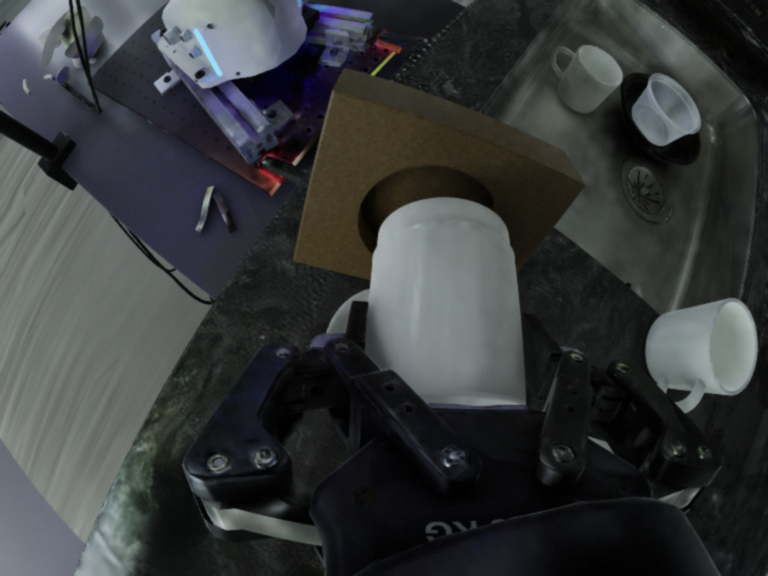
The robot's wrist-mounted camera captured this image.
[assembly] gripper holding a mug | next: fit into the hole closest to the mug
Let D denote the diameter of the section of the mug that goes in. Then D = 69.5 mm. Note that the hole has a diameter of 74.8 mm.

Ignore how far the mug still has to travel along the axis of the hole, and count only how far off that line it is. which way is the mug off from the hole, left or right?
right
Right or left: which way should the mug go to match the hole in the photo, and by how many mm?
Left, 7.3 mm
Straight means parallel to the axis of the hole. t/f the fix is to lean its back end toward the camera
true
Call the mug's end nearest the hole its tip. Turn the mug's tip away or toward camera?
away
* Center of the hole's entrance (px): [428, 226]
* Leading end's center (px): [443, 239]
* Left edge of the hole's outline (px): [358, 231]
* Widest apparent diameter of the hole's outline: 141 px
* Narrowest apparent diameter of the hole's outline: 109 px
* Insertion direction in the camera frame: [0.05, -0.76, 0.65]
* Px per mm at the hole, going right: 1.9
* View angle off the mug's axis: 54°
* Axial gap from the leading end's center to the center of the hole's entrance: 10.2 mm
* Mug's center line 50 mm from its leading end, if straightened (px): [449, 318]
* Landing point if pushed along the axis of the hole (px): [442, 226]
